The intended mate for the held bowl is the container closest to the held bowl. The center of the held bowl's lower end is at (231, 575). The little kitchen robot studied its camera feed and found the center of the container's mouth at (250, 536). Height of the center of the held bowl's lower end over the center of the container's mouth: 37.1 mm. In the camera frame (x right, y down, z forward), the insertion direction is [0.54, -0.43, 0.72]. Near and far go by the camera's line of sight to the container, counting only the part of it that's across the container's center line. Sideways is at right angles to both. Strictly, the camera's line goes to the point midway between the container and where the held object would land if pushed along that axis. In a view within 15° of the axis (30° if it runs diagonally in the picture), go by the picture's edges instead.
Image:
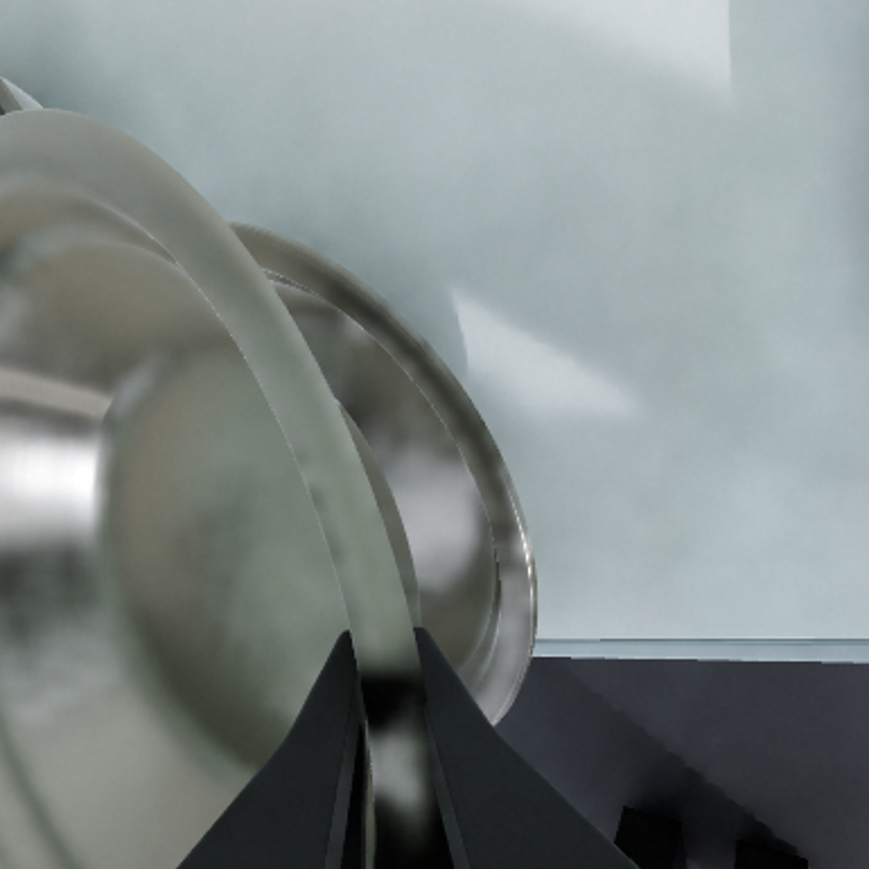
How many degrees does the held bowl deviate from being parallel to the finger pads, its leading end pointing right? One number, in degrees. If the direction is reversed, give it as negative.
+37
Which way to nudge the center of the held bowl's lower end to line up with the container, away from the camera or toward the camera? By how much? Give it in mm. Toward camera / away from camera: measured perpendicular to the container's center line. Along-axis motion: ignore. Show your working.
Leading end at (231, 575), container at (250, 536)
Gap along the axis ≈ 37.1 mm
Pushed straight in, it lands at (296, 526)
Its miss has a component of 43.1 px toward the camera
Scale that way ≈ 1.44 px/mm
Offset = 43.1 / 1.44 = 29.9 mm
=> 29.9 mm away
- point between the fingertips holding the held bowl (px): (385, 653)
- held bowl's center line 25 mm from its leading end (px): (170, 595)
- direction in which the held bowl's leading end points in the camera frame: [0.61, -0.14, 0.78]
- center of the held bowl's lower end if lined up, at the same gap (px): (185, 582)
